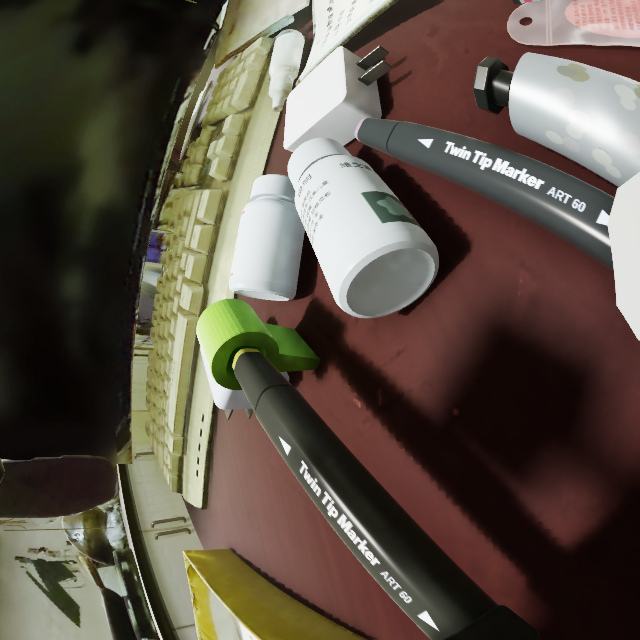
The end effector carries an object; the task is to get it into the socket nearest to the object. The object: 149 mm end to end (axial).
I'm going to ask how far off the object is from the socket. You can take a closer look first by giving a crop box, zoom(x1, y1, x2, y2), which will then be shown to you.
zoom(140, 300, 320, 480)
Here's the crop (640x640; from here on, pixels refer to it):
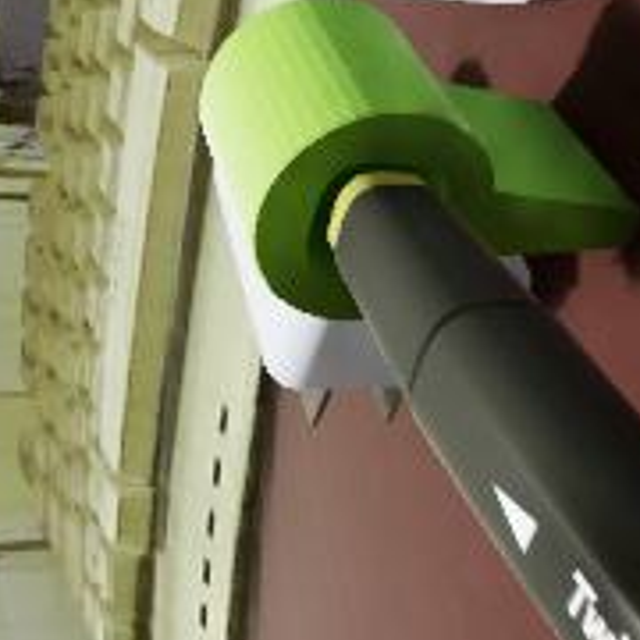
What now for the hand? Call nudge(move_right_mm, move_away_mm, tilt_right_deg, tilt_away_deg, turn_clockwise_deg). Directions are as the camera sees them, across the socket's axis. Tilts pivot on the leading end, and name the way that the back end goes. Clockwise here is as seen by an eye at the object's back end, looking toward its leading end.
nudge(-0.4, 2.6, -4, -1, 0)
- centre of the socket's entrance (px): (377,222)
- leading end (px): (375,211)
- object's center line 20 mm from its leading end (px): (456,326)
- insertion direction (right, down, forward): [-0.49, -0.49, 0.72]
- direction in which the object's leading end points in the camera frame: [-0.55, -0.47, 0.69]
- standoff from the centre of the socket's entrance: 1.2 mm
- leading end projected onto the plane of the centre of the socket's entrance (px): (372,205)
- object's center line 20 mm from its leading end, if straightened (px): (443,330)
